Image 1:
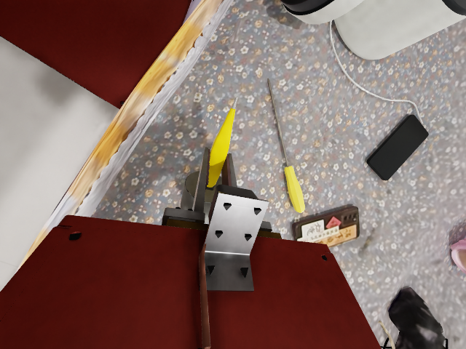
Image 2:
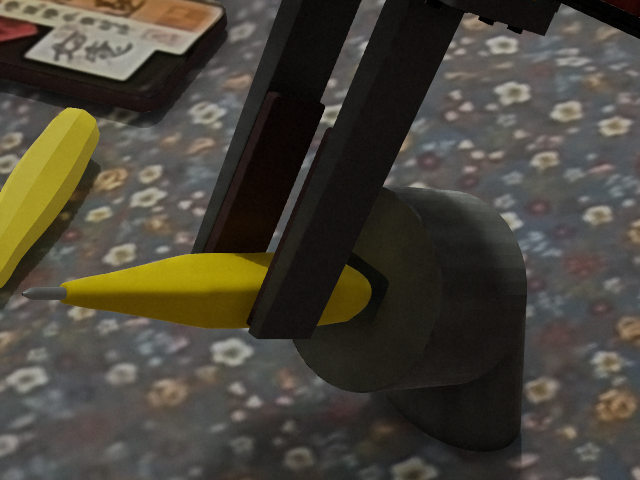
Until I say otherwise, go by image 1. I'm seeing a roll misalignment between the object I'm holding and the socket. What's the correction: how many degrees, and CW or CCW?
1.8° CCW
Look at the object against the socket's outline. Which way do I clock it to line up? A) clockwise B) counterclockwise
B
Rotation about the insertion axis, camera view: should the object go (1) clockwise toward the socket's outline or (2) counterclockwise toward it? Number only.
2
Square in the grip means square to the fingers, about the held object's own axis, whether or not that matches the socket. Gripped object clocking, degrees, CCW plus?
-3.9°
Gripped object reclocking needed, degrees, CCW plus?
+3.9°
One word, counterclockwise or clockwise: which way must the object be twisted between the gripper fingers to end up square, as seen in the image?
counterclockwise
